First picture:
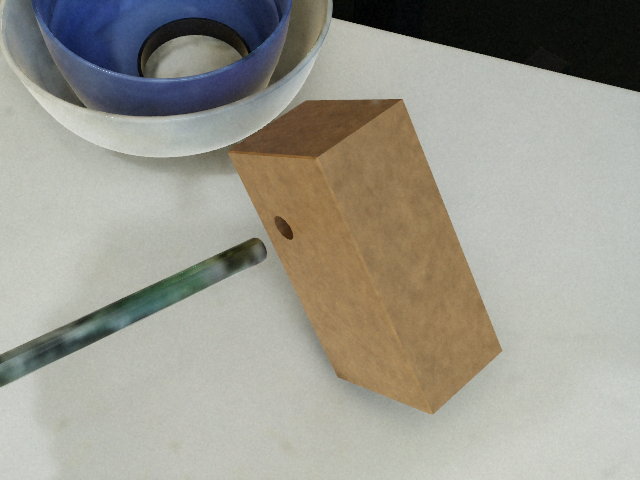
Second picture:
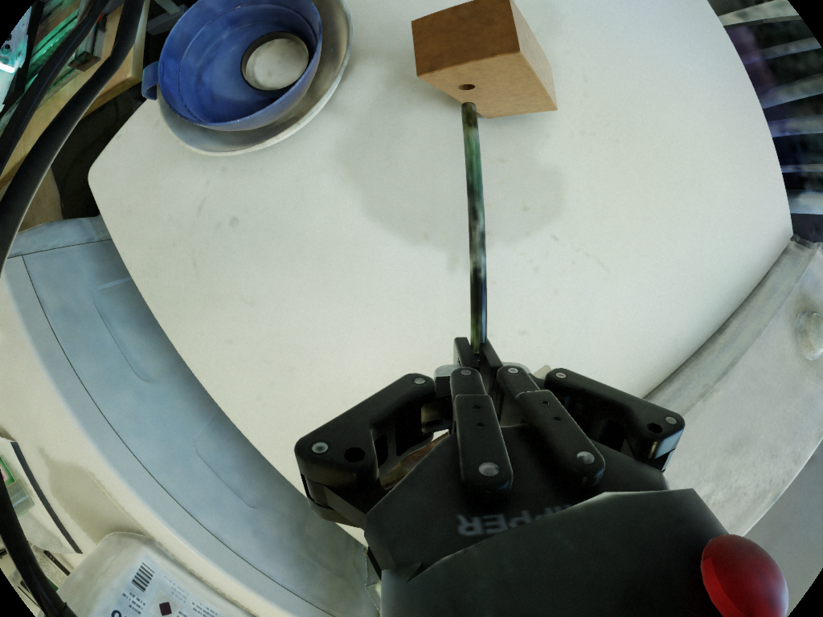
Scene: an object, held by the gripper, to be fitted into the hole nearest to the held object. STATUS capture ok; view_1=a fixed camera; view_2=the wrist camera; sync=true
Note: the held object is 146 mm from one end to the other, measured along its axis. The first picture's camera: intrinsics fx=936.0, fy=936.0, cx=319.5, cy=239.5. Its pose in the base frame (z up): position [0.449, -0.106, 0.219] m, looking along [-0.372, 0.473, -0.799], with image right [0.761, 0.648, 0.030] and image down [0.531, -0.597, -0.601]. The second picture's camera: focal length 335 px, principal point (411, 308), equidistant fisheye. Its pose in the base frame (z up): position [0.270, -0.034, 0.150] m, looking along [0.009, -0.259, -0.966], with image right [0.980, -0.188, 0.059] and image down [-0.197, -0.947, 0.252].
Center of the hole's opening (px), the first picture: (283, 228)
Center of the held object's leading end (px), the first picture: (261, 248)
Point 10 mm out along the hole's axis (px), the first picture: (260, 244)
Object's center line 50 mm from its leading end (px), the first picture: (128, 310)
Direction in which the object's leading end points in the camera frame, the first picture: [0.75, -0.37, 0.55]
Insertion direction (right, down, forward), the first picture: [0.73, -0.54, 0.43]
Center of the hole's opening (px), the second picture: (466, 87)
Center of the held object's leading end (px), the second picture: (468, 104)
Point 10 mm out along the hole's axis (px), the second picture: (468, 103)
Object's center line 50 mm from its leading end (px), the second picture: (474, 189)
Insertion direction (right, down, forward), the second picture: [-0.08, -0.96, -0.26]
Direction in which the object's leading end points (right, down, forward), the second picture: [-0.02, -1.00, -0.06]
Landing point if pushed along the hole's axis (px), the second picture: (466, 88)
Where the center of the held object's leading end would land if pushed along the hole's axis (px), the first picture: (284, 231)
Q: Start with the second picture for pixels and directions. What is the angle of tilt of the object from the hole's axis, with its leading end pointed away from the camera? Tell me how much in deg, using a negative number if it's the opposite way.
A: 11.8
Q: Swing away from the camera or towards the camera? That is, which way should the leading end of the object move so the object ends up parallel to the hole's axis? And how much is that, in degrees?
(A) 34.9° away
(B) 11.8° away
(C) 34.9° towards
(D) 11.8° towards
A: D
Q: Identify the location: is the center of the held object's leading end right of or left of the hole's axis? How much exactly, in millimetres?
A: 0 mm
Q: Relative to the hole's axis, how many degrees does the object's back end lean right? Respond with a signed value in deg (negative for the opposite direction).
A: -1.2
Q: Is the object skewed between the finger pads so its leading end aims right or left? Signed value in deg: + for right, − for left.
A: -1.2
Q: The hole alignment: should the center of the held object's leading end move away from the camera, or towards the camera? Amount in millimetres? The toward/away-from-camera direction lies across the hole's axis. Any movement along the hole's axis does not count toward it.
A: Towards, 2 mm
